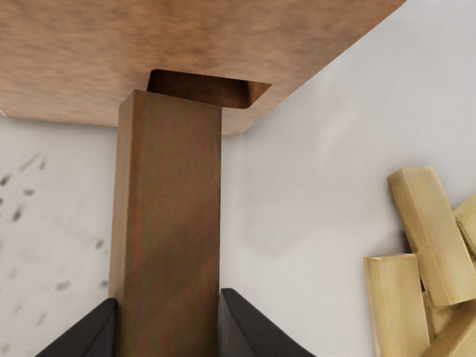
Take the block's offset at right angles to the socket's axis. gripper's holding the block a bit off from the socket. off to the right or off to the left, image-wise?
to the left
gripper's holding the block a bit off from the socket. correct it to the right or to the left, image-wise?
to the right
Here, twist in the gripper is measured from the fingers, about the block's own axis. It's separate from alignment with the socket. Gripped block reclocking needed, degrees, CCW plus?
+23°
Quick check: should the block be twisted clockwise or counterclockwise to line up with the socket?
counterclockwise
